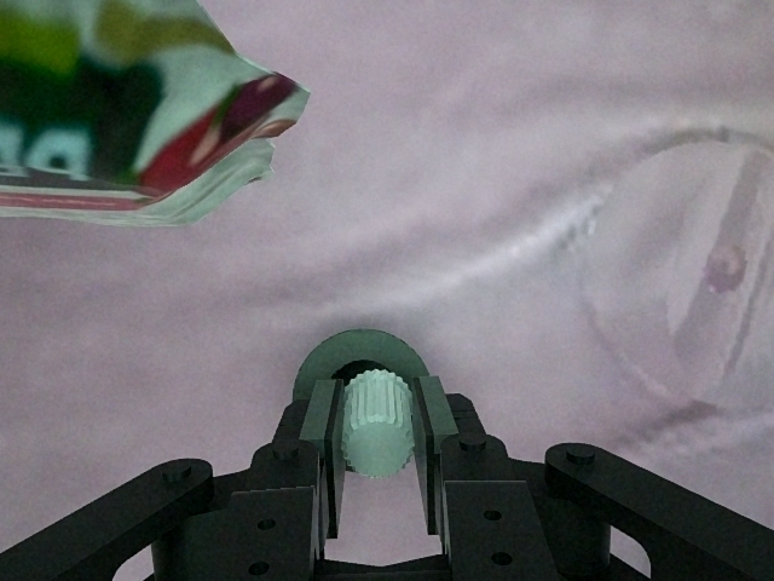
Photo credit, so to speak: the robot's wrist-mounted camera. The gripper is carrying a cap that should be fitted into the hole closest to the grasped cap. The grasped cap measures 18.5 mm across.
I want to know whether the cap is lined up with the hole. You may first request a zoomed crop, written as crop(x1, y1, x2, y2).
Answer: crop(250, 290, 470, 510)
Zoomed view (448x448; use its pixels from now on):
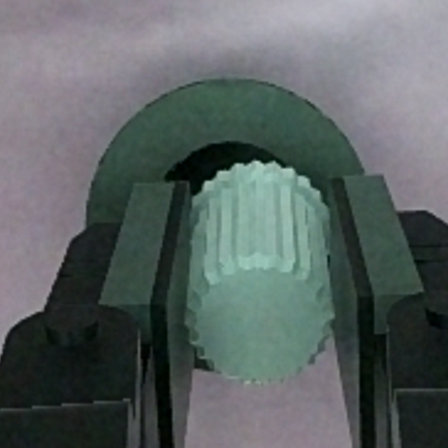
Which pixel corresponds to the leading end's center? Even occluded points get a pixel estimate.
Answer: (258, 227)
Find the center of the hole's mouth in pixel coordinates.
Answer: (230, 223)
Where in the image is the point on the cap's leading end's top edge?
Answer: (258, 159)
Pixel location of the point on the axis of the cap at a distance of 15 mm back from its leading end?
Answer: (259, 286)
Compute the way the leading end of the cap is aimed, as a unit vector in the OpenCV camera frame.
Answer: [-0.02, -0.28, 0.96]
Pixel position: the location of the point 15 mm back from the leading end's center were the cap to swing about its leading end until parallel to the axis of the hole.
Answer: (259, 236)
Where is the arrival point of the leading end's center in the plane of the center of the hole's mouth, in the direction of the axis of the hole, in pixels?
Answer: (257, 224)
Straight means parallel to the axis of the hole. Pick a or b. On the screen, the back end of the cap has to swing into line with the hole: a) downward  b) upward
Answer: b
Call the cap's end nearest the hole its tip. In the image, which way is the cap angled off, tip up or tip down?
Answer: Tip up
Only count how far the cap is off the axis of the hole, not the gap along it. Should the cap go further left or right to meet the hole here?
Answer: left
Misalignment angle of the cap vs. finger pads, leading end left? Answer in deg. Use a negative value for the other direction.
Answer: 0
